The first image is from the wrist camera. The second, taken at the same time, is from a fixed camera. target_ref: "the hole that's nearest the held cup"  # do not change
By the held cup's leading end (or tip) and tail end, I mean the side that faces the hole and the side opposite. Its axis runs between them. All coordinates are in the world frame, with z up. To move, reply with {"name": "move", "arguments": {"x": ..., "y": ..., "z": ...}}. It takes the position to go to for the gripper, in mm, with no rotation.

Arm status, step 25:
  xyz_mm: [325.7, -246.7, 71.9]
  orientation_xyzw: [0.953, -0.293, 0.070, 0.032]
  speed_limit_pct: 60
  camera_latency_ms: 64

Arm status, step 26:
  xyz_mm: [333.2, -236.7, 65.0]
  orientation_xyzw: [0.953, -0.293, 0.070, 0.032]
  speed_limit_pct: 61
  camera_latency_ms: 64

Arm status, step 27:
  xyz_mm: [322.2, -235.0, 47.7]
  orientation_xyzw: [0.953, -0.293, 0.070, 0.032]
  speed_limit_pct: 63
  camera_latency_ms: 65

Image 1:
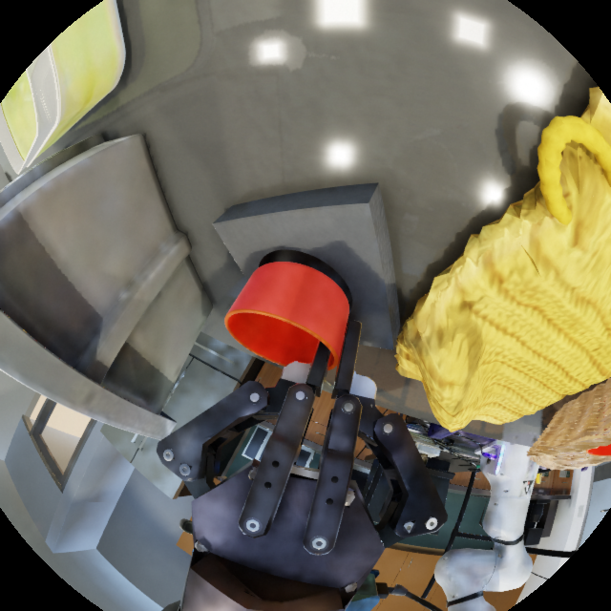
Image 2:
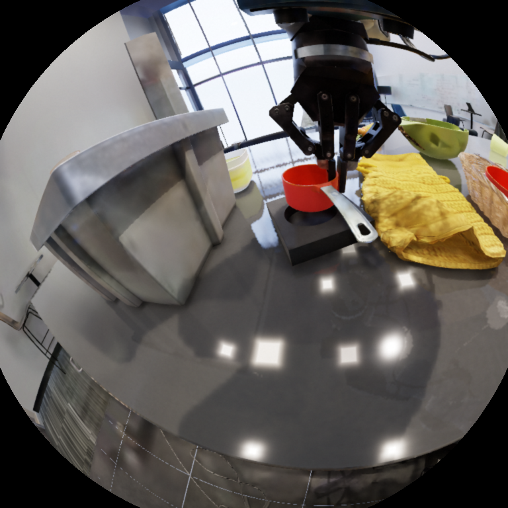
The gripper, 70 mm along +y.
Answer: {"name": "move", "arguments": {"x": 322.2, "y": -165.0, "z": 47.7}}
